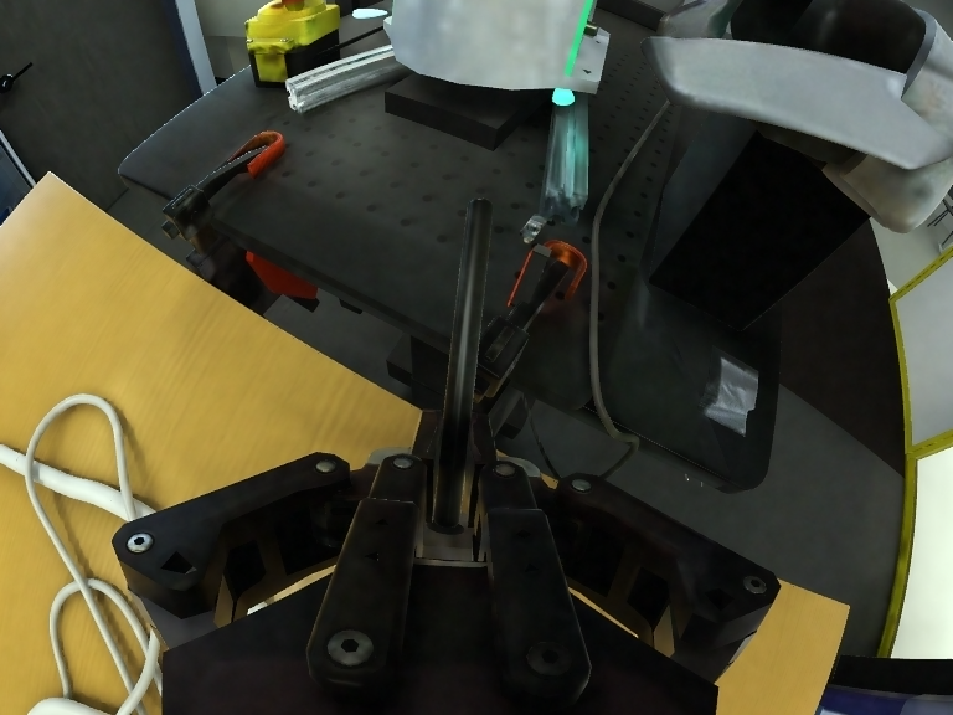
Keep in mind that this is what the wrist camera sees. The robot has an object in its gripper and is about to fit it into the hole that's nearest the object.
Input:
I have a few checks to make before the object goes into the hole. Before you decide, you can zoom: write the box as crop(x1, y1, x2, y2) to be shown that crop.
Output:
crop(390, 430, 520, 560)
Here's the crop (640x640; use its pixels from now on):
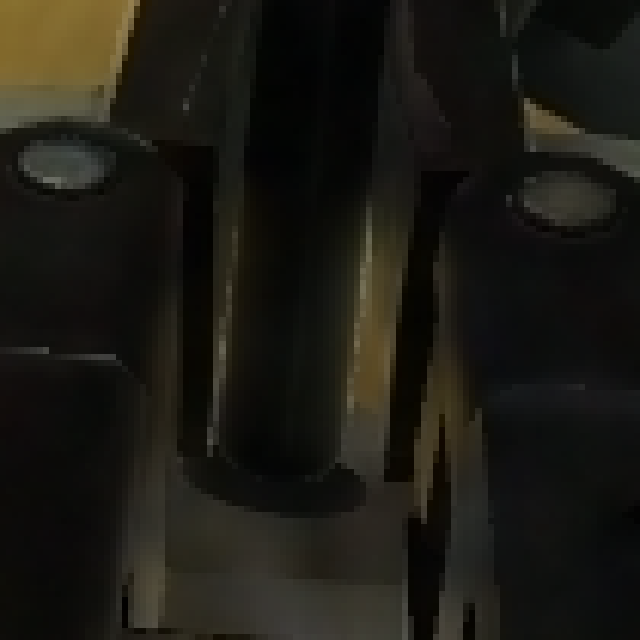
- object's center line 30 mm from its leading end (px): [316, 92]
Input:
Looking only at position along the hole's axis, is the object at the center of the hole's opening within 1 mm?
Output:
yes
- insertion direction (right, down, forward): [-0.17, 0.99, -0.04]
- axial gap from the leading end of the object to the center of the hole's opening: 0.4 mm
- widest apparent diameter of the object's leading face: 121 px
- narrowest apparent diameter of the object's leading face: 43 px
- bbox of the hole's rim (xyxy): [179, 441, 368, 516]
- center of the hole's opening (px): [274, 477]
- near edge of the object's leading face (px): [273, 491]
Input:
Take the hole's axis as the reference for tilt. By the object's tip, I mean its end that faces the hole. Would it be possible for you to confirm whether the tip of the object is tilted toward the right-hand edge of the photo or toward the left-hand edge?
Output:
It is tilted toward the right-hand edge.
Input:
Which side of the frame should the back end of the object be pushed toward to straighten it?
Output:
Right
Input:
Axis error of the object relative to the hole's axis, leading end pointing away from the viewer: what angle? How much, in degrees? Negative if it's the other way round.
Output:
0
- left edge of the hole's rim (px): [179, 461]
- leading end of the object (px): [277, 470]
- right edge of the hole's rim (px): [369, 493]
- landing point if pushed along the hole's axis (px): [276, 475]
